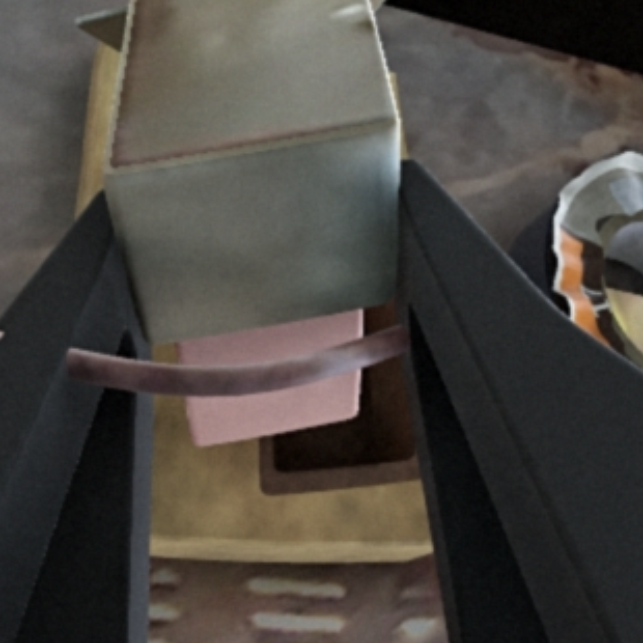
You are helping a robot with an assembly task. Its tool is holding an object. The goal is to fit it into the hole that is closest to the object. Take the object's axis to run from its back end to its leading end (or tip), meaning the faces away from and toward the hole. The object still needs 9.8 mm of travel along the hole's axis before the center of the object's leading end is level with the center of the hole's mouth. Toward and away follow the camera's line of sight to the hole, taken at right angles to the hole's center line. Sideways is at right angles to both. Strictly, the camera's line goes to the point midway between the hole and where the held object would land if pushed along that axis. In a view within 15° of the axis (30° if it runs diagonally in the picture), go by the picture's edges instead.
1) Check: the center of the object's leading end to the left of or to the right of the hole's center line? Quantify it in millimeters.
9.5 mm left
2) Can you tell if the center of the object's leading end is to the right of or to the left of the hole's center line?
Left
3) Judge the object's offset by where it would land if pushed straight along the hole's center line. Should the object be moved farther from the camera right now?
Yes
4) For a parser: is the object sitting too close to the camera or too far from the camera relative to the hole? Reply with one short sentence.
It is too close to the camera.
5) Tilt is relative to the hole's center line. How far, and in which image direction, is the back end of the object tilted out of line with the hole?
29.0° to the left
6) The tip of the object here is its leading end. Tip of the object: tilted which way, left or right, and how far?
29.0° to the right
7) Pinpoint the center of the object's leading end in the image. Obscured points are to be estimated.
[271, 328]
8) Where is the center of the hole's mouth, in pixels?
[340, 353]
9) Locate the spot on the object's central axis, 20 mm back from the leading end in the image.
[257, 229]
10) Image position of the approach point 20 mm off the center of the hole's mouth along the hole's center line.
[402, 300]
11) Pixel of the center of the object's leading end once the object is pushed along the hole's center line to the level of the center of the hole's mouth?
[246, 352]
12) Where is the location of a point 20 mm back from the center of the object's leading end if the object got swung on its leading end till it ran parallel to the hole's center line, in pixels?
[331, 266]
